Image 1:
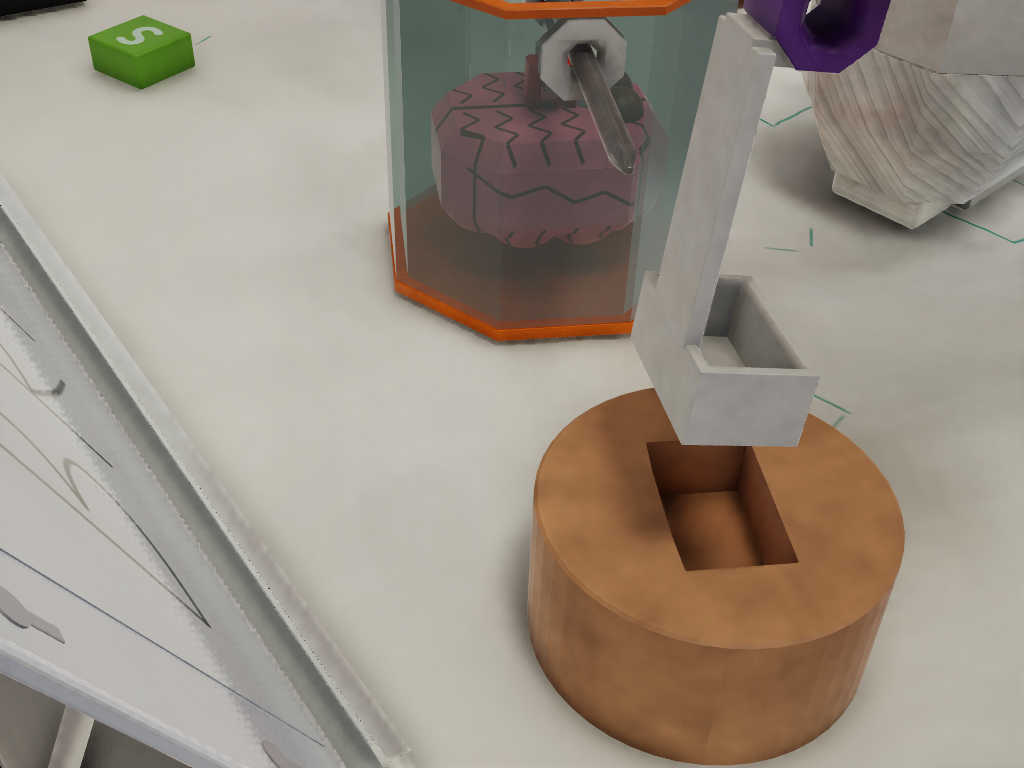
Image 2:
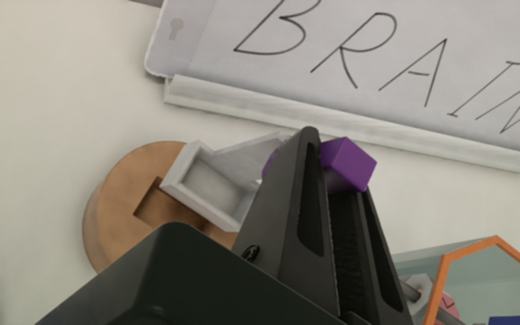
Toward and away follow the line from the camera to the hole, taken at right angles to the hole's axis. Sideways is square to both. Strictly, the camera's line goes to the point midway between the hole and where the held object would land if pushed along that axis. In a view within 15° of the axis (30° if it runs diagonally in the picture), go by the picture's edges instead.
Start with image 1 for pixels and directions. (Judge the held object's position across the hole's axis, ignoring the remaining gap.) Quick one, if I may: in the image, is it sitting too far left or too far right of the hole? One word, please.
left

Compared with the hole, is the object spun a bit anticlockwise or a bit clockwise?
anticlockwise

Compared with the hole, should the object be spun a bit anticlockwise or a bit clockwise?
clockwise

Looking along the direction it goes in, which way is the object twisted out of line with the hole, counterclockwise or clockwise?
It's twisted 2° counterclockwise out of line.

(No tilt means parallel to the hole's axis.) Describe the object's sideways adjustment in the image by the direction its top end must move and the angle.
Left, 5°

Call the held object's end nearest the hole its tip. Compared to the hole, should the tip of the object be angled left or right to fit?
Right.

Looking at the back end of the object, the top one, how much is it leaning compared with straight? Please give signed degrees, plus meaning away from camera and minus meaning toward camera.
+8°

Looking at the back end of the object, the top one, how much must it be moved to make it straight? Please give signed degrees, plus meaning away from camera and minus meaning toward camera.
-8°

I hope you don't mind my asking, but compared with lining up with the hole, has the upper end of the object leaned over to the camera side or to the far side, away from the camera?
Far side

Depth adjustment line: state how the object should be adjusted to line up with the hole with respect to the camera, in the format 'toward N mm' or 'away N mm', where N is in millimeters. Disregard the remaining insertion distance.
away 3.6 mm

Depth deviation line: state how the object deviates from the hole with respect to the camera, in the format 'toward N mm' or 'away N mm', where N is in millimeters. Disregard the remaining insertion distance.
toward 3.6 mm
